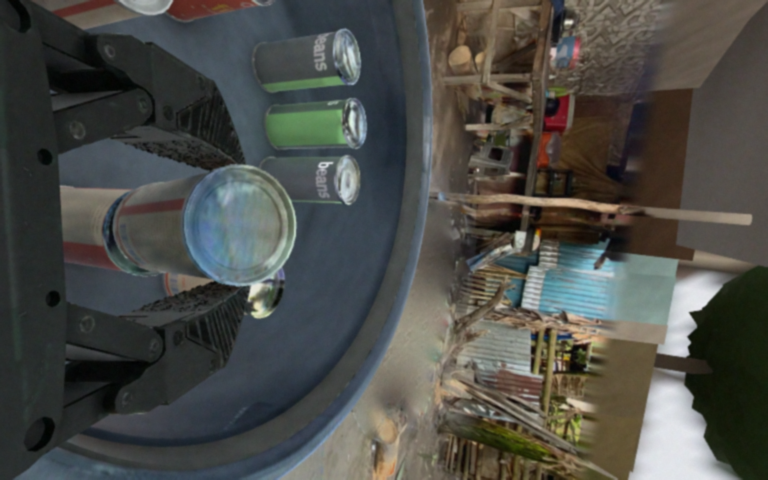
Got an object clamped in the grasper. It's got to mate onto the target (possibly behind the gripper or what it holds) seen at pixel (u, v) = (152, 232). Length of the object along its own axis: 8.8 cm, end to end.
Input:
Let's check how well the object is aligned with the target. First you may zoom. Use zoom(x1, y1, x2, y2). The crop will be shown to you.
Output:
zoom(30, 90, 350, 410)
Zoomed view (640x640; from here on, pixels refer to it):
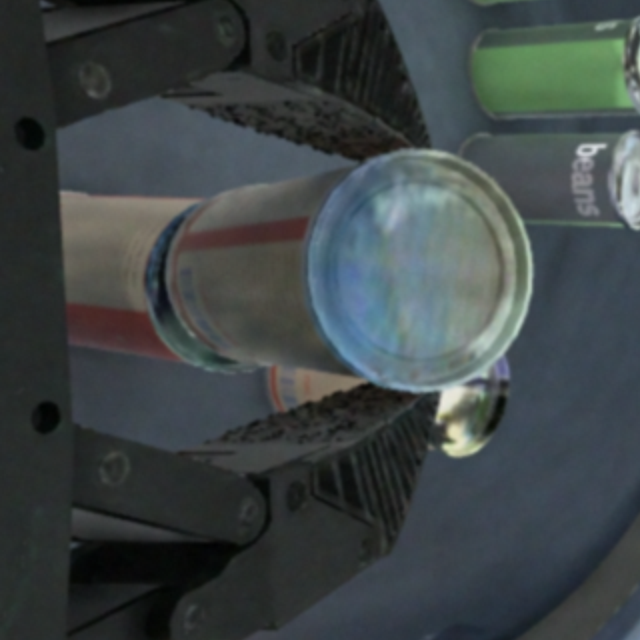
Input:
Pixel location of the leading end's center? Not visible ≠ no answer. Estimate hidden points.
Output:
[270, 275]
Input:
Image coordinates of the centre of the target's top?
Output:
[245, 284]
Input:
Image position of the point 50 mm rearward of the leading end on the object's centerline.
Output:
[351, 273]
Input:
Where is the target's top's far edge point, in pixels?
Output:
[321, 291]
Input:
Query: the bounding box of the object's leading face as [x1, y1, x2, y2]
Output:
[165, 185, 359, 365]
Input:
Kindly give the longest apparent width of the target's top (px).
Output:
178 px
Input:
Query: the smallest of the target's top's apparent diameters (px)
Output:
167 px
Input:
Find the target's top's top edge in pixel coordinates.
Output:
[254, 196]
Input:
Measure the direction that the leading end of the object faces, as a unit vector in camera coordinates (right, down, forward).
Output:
[-0.76, -0.01, 0.65]
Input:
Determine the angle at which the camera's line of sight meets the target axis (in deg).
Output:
36°
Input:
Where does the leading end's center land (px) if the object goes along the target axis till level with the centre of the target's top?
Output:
[247, 273]
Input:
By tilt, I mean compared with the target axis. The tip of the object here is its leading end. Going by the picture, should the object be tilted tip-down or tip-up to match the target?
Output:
tip-up
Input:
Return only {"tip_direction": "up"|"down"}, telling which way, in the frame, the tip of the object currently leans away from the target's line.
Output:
{"tip_direction": "down"}
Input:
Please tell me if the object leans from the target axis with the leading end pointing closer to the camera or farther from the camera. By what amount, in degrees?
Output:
farther, 18°
